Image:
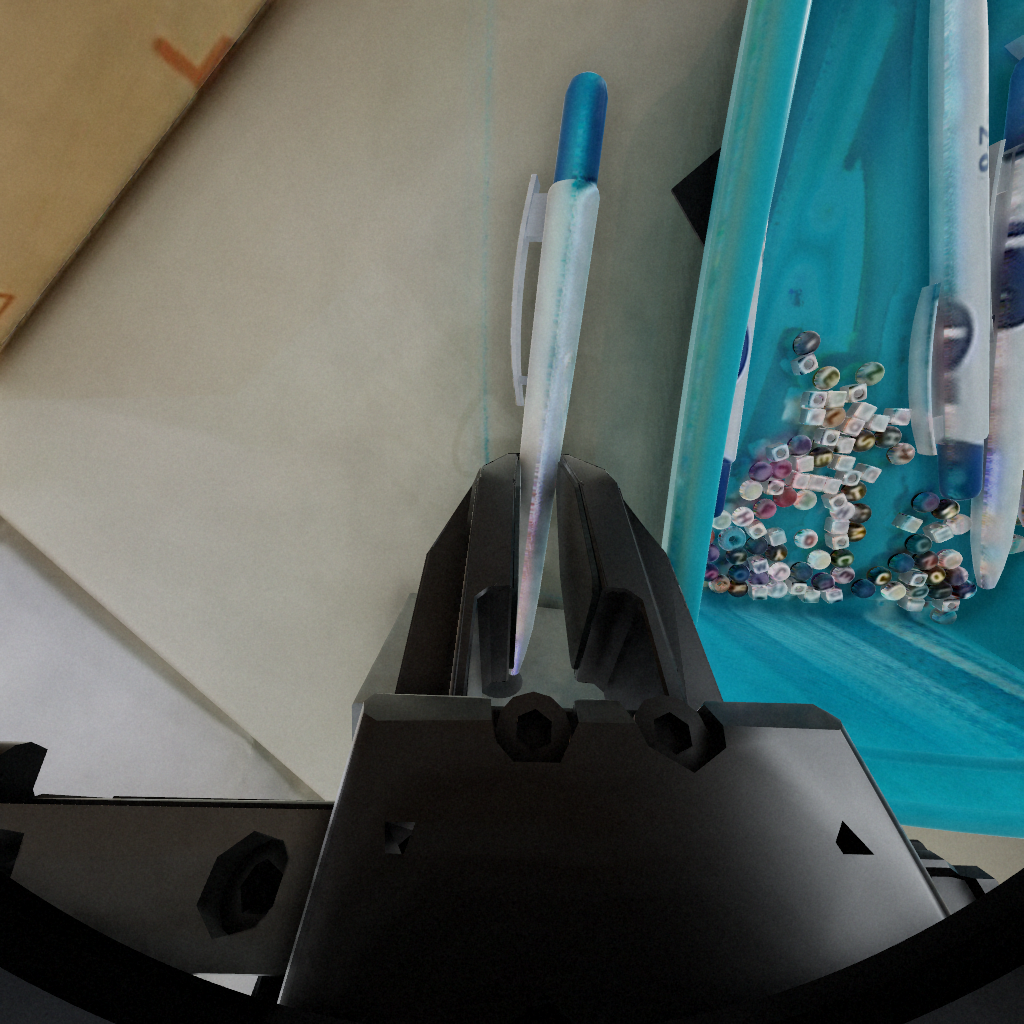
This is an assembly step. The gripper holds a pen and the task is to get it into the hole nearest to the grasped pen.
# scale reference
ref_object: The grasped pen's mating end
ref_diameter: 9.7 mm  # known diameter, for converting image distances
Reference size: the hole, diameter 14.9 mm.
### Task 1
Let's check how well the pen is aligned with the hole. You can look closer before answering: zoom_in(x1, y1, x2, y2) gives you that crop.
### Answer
zoom_in(390, 580, 560, 750)
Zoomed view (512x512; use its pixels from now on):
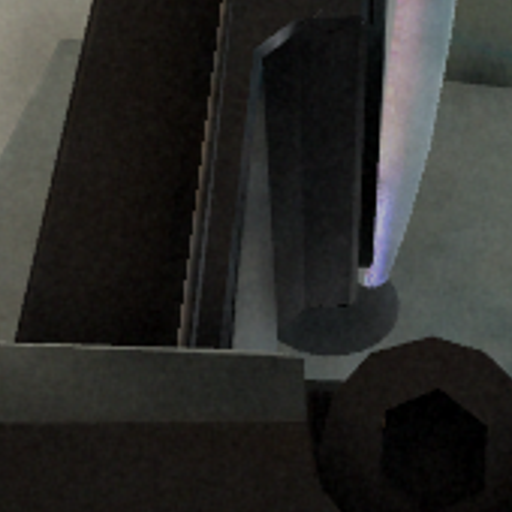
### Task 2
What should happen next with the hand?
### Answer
Move the pen 4.1 mm left and 3.8 mm to the near side. Then slide it straight in.
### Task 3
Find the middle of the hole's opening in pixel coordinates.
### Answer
(324,298)
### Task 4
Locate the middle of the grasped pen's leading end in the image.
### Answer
(369,278)
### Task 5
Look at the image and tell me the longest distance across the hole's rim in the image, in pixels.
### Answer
149
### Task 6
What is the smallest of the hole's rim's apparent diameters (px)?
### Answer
107
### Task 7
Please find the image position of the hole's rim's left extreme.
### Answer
(250,287)
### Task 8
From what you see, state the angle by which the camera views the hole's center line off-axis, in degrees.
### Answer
49.2
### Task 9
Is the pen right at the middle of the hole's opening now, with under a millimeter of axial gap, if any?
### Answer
yes
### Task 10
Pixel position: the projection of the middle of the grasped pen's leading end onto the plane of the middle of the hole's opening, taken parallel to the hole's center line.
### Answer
(369,278)
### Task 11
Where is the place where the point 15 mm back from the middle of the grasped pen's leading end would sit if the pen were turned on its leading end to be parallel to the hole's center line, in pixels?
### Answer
(387,153)
